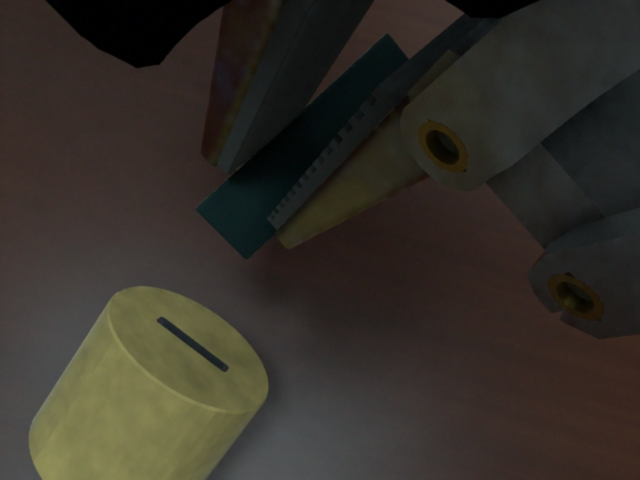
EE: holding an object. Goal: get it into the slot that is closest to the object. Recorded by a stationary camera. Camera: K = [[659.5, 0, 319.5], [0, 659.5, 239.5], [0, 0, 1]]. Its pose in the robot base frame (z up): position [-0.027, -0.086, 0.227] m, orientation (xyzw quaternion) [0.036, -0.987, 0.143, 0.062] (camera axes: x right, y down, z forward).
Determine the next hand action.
Swing the object's rear end 13° left and 8° closer to the camera, pivoting on its leading end. Twist it 18° clockwise, as seen from its rear end. Shift the object 8 mm right and 2 mm farther from the camera. Then guide it straight in.

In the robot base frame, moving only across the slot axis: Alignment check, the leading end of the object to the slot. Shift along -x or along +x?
-x

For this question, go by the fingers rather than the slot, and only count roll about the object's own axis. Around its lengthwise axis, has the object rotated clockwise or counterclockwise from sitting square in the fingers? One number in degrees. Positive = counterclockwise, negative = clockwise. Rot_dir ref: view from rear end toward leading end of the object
+16

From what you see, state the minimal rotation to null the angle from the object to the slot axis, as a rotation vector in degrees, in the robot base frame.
[-5, 10, 10]

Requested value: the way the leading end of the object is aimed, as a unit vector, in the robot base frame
[0.67, 0.65, -0.37]
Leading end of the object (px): [220, 234]
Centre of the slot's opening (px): [192, 344]
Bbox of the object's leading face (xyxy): [194, 207, 246, 261]
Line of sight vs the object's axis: 79°
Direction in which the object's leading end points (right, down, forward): [-0.74, 0.66, 0.09]
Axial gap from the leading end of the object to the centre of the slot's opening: 26 mm
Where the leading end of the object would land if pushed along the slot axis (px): [158, 327]
